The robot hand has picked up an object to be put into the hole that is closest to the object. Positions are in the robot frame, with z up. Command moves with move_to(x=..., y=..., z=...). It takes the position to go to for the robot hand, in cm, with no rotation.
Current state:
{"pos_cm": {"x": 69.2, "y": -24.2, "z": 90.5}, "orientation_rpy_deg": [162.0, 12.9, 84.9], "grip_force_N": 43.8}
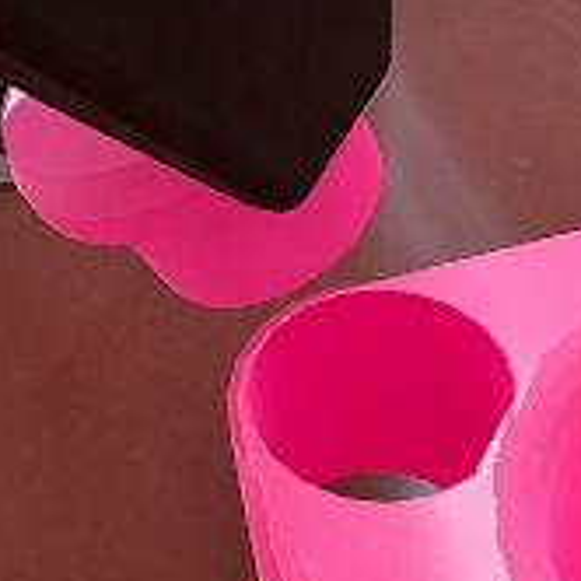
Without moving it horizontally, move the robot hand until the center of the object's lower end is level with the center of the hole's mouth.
move_to(x=69.2, y=-24.2, z=89.3)
